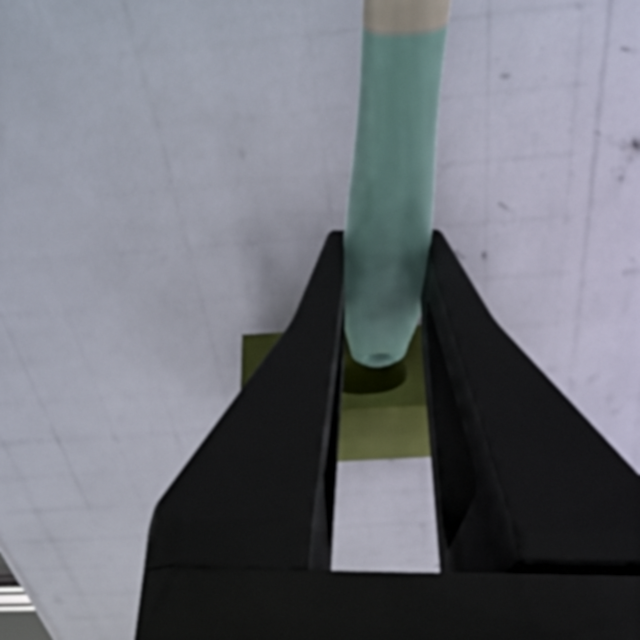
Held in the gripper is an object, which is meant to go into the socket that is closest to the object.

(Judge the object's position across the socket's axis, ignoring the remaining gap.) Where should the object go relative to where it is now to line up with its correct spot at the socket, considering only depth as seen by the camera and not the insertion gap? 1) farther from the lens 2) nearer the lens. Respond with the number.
2

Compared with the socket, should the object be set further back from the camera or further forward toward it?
Further forward

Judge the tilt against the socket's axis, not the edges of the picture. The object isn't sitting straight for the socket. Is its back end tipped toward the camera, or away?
Toward

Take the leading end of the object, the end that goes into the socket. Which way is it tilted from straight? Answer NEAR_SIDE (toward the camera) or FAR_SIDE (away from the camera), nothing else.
FAR_SIDE

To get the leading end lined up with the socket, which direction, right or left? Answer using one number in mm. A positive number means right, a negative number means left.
-3

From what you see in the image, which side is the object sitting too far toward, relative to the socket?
The right

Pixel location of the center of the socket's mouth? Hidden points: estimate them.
[365, 373]

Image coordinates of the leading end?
[377, 361]

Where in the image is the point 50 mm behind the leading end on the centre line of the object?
[385, 260]

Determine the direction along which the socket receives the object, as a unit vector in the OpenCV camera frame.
[0.04, 0.51, 0.86]

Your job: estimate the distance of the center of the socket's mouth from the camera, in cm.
18.2 cm

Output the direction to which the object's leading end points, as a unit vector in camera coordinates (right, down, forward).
[0.04, 0.48, 0.88]

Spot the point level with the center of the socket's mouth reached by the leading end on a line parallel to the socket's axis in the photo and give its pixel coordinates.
[376, 367]
